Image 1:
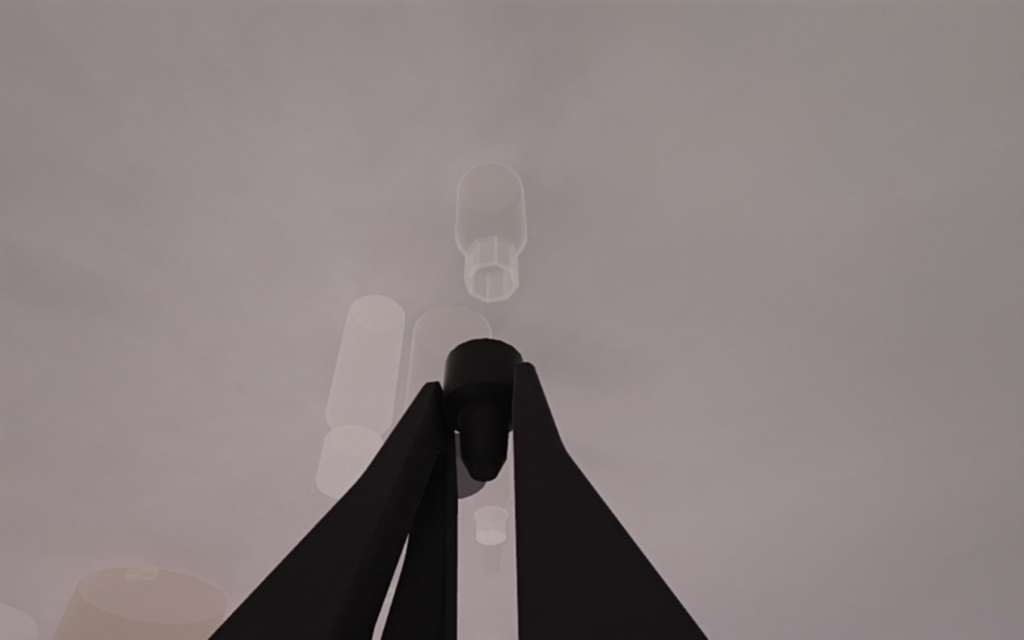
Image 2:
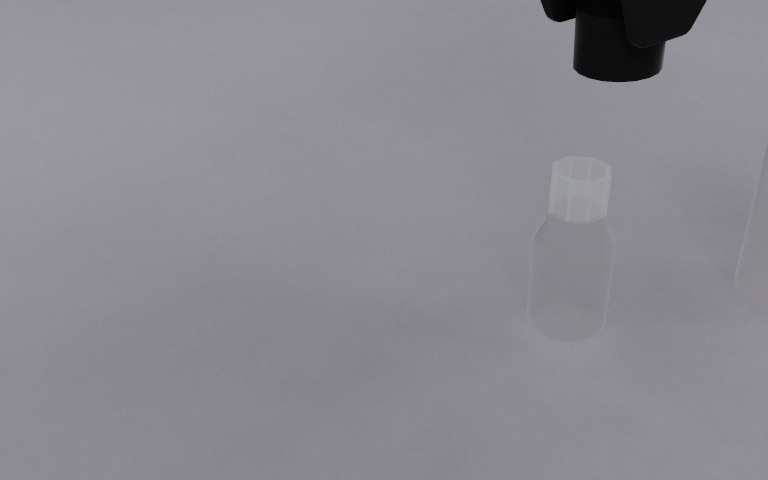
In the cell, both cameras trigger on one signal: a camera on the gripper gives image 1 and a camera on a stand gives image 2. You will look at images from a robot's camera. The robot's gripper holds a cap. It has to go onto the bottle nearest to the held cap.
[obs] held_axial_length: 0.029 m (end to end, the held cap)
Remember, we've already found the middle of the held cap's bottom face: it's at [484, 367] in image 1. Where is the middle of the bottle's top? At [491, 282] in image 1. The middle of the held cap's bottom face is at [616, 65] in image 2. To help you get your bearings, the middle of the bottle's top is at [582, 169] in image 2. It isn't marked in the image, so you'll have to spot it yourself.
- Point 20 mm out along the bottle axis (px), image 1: [492, 339]
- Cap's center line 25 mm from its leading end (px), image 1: [482, 456]
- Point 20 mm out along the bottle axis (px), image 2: [591, 86]
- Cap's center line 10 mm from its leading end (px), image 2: [621, 19]
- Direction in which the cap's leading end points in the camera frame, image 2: [0.08, 0.82, 0.56]
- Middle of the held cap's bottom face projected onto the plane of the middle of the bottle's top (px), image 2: [604, 168]
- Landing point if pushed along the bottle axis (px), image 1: [484, 296]

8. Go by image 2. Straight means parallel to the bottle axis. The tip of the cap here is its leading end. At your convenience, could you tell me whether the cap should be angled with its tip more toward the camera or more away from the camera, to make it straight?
Toward

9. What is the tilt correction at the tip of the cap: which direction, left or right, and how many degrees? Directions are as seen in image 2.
Left, 2°

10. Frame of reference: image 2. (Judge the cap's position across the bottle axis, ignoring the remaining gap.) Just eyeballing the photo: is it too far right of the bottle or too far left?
It's too far right.

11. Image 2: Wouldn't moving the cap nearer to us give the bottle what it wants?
Yes

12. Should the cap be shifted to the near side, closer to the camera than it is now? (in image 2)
Yes
